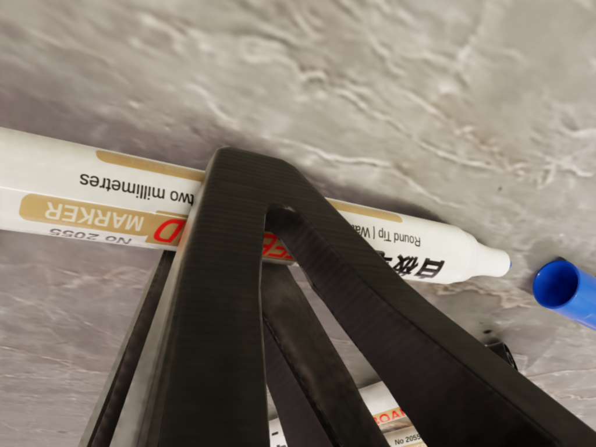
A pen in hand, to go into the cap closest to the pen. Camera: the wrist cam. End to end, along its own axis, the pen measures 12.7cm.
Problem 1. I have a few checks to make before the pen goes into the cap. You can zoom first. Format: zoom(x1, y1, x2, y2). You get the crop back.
zoom(366, 140, 596, 370)
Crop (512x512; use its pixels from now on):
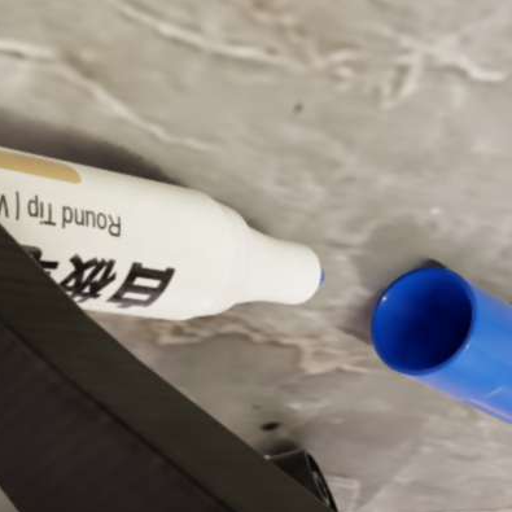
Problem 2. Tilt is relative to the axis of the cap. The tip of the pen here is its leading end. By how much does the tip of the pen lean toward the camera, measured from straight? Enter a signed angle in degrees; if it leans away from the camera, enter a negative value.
-8°
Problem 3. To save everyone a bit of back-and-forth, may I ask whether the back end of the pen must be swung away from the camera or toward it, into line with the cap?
Away
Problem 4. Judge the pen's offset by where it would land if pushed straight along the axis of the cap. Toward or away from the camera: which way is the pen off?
Toward the camera
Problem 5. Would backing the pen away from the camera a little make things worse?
No
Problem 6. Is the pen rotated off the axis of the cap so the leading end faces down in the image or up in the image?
up
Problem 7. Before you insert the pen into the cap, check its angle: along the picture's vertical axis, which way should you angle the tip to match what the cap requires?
Down
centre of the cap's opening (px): (421, 320)
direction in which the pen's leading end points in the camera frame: [0.83, 0.15, 0.53]
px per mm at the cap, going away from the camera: 7.1
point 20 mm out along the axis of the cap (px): (316, 266)
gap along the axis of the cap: 20.3 mm
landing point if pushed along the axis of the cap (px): (428, 332)
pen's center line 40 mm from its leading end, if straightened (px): (62, 146)
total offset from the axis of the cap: 2.0 mm
